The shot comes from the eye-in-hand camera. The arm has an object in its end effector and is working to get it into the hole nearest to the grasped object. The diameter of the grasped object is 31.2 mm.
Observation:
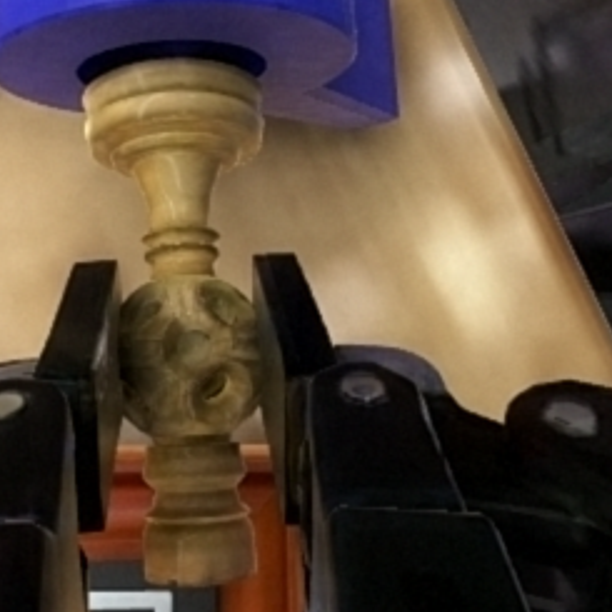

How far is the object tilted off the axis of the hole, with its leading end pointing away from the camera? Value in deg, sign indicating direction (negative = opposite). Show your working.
If it were straight, the object would be seen about 75° from end-on
It's seen about 66° from end-on
Its back end leans 75 - 66 = 9° towards the camera, so its leading end points away from the camera
Final answer: +9
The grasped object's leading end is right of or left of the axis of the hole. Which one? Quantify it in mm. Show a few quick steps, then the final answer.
Leading end at [173, 100], hole at [171, 72]
Gap along the axis ≈ 3.7 mm
Pushed straight in, it lands at [172, 79]
Its miss has a component of 0.2 px right
Scale that way ≈ 5.83 px/mm
Offset = 0.2 / 5.83 = 0.0 mm
Final answer: 0.0 mm
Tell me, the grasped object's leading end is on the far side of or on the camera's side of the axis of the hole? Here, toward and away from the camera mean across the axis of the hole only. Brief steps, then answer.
Leading end at [173, 100], hole at [171, 72]
Gap along the axis ≈ 3.7 mm
Pushed straight in, it lands at [172, 79]
Its miss has a component of 7.2 px away from the camera
Scale that way ≈ 1.73 px/mm
Offset = 7.2 / 1.73 = 4.2 mm
Final answer: far side
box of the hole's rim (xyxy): [75, 39, 267, 98]
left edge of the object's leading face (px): [83, 105]
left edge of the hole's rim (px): [76, 76]
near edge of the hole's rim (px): [170, 39]
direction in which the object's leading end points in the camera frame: [-0.05, -0.96, 0.28]
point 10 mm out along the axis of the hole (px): [174, 130]
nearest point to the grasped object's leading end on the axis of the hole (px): [172, 94]
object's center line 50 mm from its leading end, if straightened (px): [187, 395]
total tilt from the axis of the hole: 9 degrees
